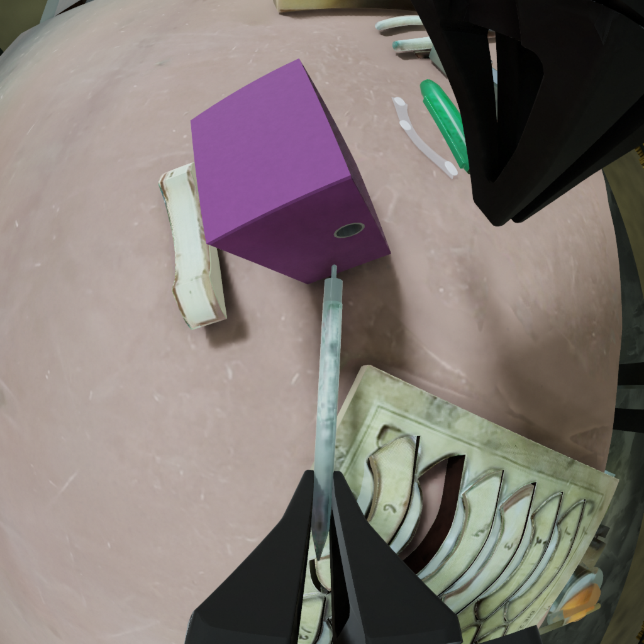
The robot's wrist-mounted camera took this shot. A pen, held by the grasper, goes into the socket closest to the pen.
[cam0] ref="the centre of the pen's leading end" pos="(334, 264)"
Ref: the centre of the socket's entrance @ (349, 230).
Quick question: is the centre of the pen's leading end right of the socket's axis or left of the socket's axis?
left
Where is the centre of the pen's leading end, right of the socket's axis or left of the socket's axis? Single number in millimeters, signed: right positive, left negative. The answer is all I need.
-9.5
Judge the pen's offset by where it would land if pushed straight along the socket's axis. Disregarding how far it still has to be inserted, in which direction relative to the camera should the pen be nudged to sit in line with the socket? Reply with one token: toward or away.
toward
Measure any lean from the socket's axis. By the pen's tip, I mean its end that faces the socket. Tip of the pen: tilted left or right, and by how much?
Right by 18°
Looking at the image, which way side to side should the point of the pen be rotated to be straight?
Left
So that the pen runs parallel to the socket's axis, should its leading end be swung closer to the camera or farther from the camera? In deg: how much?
9° closer
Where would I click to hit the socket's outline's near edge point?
(348, 225)
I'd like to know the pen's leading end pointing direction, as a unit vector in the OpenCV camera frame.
[0.05, -0.97, 0.23]
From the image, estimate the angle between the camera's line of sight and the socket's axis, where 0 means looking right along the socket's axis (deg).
68
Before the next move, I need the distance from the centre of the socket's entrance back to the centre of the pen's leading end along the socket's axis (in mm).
6.0
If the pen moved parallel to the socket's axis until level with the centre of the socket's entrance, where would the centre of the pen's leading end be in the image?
(330, 251)
